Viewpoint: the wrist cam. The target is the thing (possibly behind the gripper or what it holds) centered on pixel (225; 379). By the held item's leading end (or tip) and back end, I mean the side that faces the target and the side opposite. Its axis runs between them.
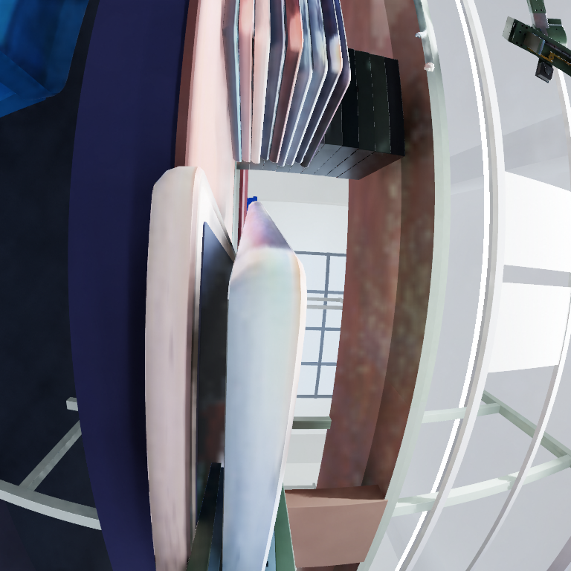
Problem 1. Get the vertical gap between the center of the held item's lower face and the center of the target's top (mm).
9.5

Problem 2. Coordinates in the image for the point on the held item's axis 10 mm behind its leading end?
(256, 358)

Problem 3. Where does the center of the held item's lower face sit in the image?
(240, 358)

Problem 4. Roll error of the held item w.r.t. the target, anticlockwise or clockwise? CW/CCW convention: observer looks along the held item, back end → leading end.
anticlockwise

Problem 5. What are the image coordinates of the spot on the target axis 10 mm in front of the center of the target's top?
(240, 379)

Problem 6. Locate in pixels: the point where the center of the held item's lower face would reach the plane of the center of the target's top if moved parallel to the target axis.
(225, 357)

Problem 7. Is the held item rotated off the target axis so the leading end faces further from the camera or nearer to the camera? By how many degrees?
0°

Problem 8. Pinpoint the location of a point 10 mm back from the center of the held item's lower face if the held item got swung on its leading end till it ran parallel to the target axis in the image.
(256, 358)

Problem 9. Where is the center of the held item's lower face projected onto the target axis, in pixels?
(239, 379)
